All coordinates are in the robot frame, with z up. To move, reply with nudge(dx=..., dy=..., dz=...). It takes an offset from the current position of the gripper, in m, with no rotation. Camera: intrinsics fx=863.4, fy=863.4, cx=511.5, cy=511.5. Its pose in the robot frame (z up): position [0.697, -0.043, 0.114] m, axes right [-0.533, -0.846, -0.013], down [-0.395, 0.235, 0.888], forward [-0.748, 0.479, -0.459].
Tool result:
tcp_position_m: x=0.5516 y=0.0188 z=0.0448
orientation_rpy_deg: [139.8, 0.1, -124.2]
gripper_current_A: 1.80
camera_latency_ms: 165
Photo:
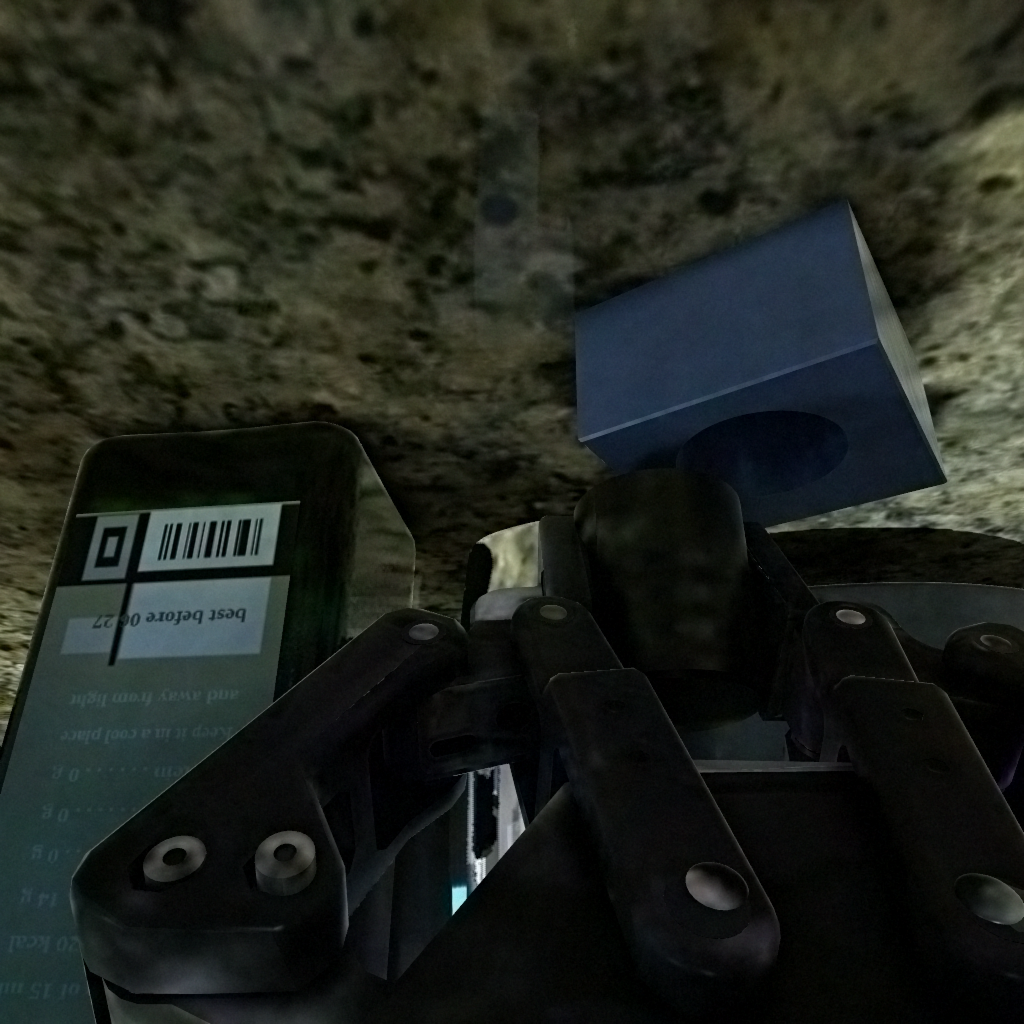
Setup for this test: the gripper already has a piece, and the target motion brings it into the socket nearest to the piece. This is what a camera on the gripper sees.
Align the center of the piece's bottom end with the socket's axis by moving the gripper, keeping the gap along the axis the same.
nudge(dx=-0.0070, dy=-0.0189, dz=0.0000)
